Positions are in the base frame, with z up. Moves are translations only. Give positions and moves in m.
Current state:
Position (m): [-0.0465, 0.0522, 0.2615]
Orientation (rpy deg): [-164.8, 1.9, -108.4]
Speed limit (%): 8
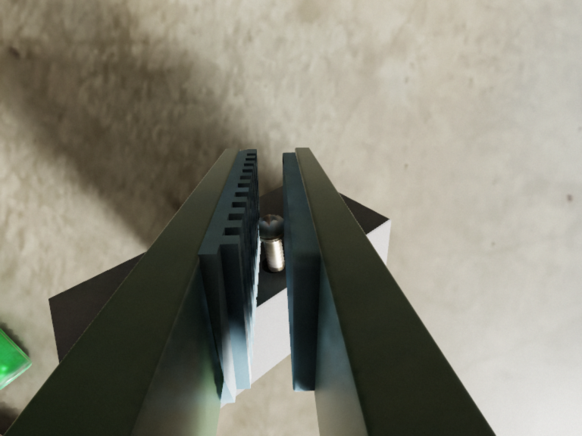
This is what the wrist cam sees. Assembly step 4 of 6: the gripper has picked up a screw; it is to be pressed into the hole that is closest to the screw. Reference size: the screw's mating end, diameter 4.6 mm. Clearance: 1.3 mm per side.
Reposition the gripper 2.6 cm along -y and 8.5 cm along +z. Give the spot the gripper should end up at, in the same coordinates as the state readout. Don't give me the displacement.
[-0.0465, 0.0262, 0.3465]
